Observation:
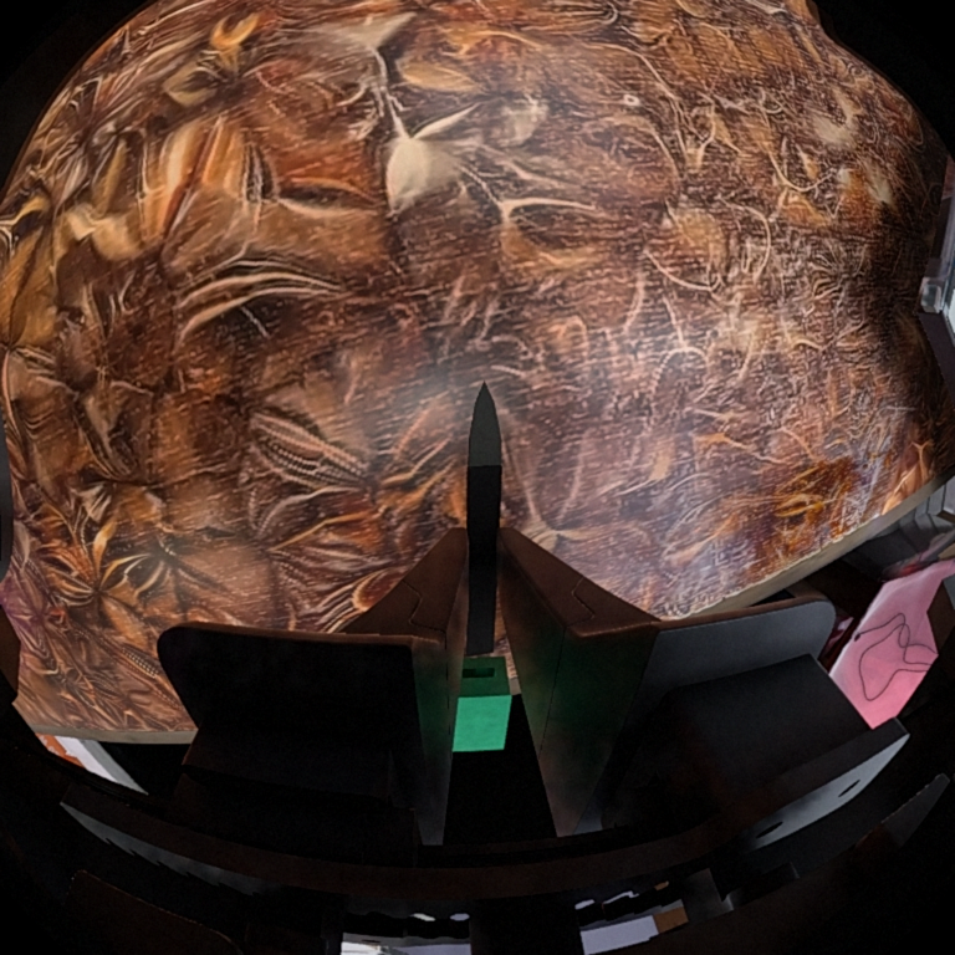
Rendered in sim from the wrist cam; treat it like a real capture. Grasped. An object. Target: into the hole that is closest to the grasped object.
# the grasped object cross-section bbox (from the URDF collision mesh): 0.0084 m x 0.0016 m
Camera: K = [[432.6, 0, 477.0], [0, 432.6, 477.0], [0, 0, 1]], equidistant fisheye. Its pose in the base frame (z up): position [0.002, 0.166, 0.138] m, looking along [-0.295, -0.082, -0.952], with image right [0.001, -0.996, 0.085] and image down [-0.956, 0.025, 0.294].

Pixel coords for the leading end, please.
(479, 653)

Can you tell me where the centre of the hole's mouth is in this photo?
(478, 672)

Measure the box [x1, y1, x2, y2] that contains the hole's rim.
[461, 667, 496, 678]

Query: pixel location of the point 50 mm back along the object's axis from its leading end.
(484, 504)

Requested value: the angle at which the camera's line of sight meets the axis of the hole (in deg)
35 degrees

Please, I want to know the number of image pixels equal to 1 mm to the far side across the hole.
2.6

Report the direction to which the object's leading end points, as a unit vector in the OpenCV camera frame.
[-0.02, 0.93, 0.36]

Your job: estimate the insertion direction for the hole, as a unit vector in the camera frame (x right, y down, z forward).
[-0.02, 0.87, 0.49]

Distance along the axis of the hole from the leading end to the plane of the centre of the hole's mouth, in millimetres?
6.7 mm

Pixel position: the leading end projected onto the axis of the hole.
(479, 660)

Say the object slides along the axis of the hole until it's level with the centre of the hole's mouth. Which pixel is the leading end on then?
(479, 666)

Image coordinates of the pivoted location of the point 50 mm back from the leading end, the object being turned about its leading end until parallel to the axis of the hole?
(484, 519)

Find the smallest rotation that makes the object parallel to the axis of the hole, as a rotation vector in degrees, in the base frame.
[0, -8, 1]

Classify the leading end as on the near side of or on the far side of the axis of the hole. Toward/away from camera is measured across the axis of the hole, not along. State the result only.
Far side

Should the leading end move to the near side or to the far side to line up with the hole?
Near side

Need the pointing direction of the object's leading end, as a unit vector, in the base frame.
[-1.00, 0.01, -0.07]

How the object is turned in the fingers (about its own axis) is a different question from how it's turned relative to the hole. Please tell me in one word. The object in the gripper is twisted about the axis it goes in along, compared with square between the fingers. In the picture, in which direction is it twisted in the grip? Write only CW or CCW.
CCW

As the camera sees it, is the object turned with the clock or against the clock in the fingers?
against

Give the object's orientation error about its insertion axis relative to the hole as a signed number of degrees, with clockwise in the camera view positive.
-9°

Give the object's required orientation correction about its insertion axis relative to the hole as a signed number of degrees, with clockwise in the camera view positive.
9°

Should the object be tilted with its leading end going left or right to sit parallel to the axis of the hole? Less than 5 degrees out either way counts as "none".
none

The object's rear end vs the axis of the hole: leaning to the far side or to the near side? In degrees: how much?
Far side, 8 degrees

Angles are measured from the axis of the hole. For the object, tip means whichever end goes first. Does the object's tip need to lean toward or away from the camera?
It needs to lean away from the camera.

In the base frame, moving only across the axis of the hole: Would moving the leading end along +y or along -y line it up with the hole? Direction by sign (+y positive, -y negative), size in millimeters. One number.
0.5
